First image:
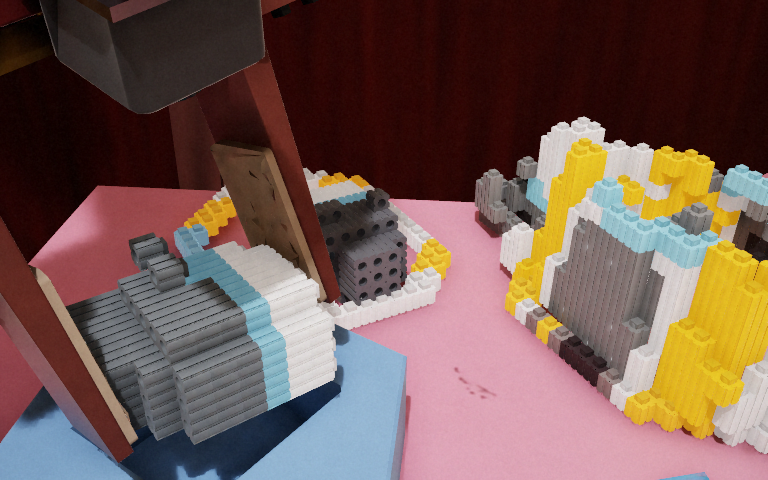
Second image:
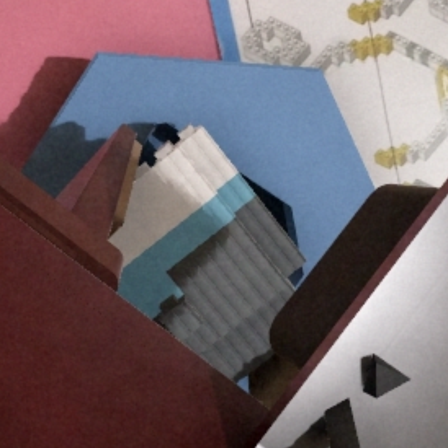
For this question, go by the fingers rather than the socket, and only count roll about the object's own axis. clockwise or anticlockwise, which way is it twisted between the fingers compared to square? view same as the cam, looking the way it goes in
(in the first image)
clockwise
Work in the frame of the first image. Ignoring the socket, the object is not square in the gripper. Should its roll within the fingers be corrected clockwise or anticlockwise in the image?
Anticlockwise
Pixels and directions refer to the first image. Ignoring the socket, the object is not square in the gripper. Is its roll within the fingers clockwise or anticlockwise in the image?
Clockwise
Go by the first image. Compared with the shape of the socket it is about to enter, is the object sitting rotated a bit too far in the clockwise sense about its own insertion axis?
Yes
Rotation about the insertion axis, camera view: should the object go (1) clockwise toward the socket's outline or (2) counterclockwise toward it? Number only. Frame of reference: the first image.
2
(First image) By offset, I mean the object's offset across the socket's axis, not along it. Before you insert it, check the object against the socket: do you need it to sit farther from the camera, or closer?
Closer
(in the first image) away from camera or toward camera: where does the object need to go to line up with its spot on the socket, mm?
toward camera, 1.9 mm
